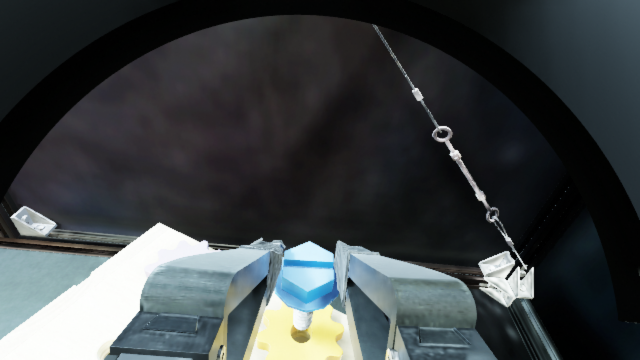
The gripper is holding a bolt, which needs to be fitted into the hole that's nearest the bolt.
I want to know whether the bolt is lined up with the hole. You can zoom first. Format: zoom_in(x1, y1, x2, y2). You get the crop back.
zoom_in(250, 240, 360, 350)
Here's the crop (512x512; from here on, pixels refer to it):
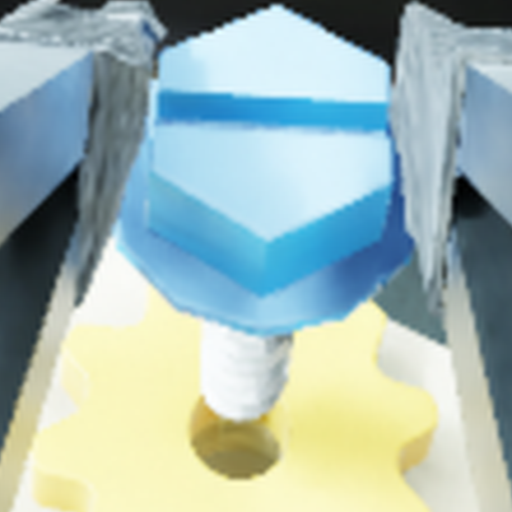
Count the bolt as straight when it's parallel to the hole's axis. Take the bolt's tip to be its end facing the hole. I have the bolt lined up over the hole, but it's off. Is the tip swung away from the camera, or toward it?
Away from the camera.
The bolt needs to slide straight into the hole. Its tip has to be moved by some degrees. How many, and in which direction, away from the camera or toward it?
6 degrees, toward the camera.
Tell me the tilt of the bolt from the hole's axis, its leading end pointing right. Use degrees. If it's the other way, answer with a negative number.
1
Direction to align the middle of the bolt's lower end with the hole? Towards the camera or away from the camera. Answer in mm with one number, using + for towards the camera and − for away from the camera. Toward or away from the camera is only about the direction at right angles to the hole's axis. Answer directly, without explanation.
0.1
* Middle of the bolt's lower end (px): x=244, y=375
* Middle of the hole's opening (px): x=239, y=427
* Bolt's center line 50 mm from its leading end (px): x=268, y=160
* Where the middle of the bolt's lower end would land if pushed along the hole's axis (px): x=236, y=426
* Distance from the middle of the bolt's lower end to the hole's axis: 0.5 mm
